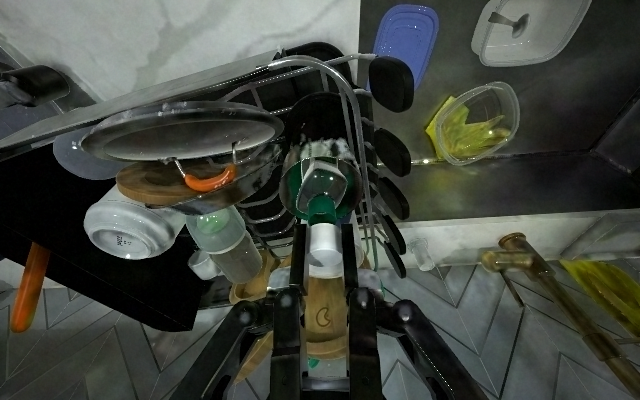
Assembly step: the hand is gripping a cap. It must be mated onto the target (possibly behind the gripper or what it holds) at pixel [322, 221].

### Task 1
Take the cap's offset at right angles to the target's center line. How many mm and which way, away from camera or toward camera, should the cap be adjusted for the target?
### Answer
2.7 mm away from the camera.
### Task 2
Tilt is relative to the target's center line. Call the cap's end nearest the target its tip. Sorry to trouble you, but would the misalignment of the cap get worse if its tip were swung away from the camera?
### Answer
No
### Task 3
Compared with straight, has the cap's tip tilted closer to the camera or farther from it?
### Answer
Closer to the camera.
